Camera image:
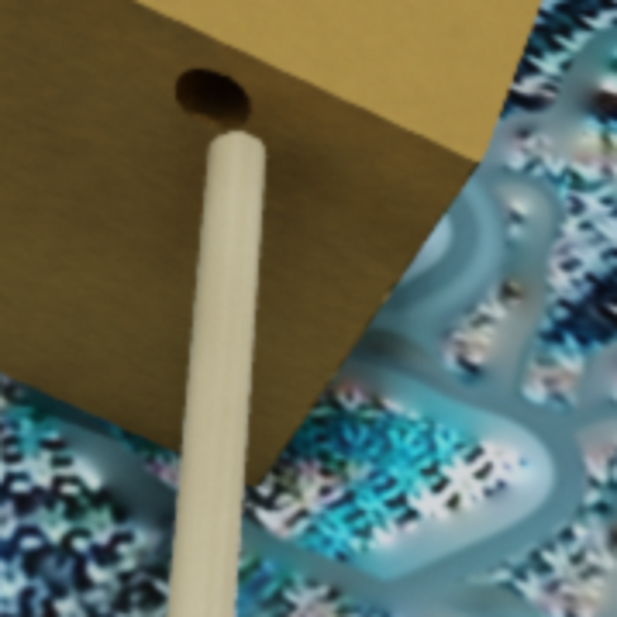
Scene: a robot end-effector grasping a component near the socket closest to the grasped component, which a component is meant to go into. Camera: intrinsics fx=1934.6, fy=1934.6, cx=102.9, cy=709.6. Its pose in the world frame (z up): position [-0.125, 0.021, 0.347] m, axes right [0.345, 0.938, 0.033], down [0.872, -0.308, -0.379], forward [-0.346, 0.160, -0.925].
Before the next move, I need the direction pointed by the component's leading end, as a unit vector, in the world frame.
[-0.90, 0.43, -0.02]

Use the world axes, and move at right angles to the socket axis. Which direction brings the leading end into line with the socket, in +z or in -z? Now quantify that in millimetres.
+z, 1.9 mm

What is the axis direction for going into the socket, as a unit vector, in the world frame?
[-0.76, 0.65, 0.00]

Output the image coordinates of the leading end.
[237, 144]

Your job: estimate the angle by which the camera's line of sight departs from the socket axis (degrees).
51°

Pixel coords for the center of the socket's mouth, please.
[212, 99]

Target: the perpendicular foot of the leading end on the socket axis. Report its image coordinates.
[203, 120]

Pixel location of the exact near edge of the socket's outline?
[223, 73]

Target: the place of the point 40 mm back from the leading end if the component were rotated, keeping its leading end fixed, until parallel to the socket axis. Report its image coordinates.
[102, 456]

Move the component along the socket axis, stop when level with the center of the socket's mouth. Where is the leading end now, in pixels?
[247, 123]

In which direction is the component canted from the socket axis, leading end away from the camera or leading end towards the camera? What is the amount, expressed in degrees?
Away, 4°

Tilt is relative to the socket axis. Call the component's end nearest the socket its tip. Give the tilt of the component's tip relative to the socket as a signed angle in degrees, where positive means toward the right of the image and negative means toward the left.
-15°

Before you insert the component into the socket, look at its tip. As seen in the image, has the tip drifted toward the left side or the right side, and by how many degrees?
The left side, 15 degrees

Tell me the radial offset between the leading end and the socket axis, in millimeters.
4.4 mm
